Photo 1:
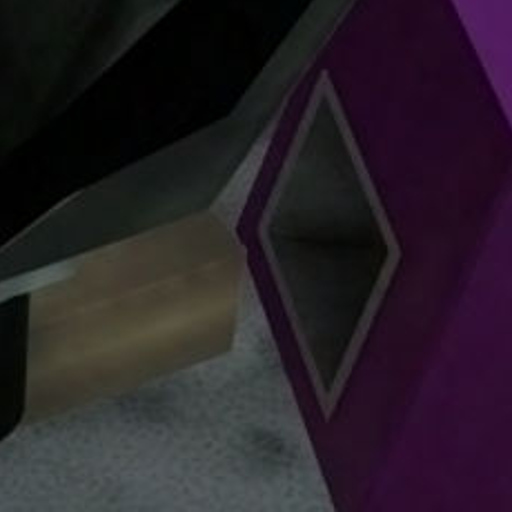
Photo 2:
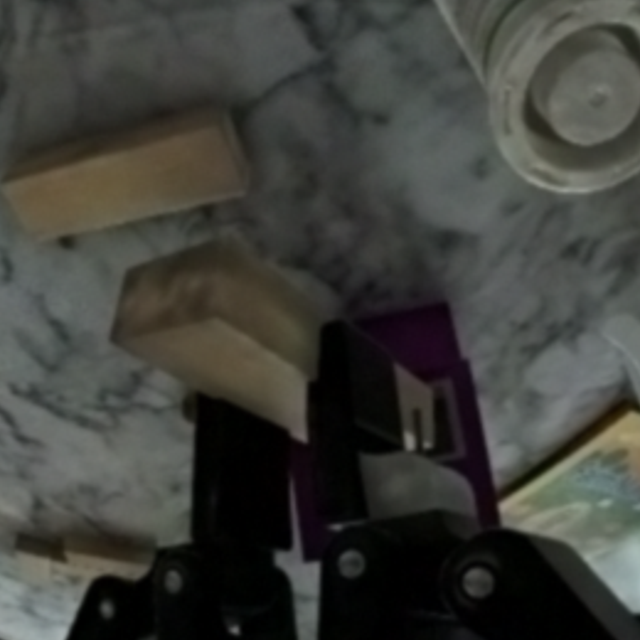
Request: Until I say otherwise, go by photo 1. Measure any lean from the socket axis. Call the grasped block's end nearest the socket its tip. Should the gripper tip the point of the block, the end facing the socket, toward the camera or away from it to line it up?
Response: Toward the camera
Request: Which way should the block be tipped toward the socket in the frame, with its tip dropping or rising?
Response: dropping
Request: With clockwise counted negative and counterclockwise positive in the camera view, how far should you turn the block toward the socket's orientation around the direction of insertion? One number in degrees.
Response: +5°
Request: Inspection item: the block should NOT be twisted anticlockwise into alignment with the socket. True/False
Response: False
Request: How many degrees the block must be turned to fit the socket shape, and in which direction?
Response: 5° counterclockwise
